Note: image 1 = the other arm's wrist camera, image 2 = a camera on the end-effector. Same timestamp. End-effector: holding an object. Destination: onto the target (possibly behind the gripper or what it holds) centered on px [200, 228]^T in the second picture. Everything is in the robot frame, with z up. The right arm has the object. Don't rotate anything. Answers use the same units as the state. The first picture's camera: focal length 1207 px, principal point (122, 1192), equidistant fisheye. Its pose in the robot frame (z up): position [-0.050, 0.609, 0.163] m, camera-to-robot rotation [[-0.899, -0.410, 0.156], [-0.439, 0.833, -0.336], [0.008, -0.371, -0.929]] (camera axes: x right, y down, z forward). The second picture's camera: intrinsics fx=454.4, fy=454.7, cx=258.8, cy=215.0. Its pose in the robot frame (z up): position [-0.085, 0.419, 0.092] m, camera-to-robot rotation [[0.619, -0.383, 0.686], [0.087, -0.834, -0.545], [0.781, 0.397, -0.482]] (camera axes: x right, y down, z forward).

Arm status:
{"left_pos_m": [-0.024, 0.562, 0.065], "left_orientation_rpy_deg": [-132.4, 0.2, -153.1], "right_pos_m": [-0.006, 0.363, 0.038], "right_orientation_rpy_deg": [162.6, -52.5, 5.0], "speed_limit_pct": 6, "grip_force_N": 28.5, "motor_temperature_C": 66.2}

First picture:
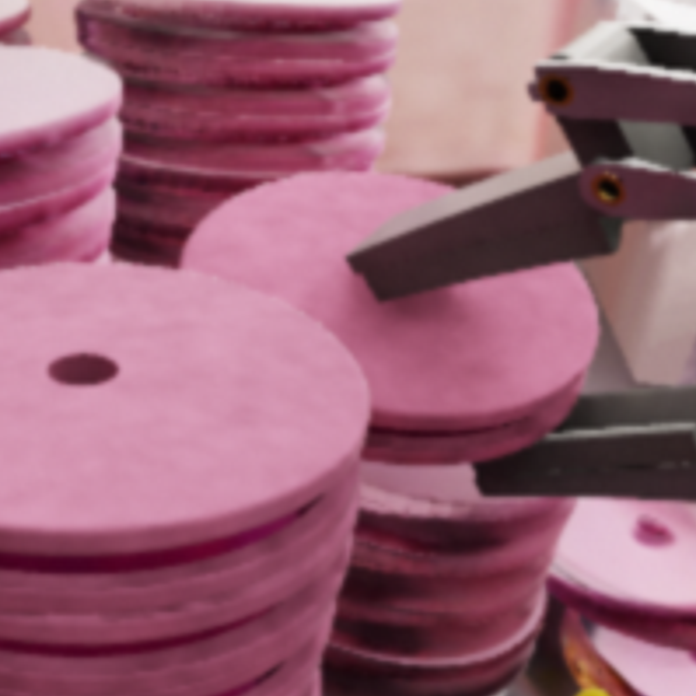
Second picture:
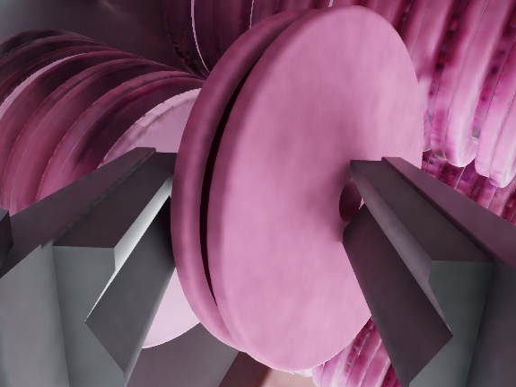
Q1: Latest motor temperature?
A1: 66.2 C
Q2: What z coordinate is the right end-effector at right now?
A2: 0.038 m
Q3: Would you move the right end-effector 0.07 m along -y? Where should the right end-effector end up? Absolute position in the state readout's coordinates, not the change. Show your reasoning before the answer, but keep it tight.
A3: Now at [-0.006, 0.363, 0.038]
Move by [0.000, -0.070, 0.000]
x: -0.006 + 0.000 = -0.006
y: 0.363 - 0.070 = 0.293
z: 0.038 + 0.000 = 0.038
Final answer: [-0.006, 0.293, 0.038]
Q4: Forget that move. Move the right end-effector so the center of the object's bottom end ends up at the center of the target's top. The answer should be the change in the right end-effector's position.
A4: [-0.006, -0.025, -0.030]
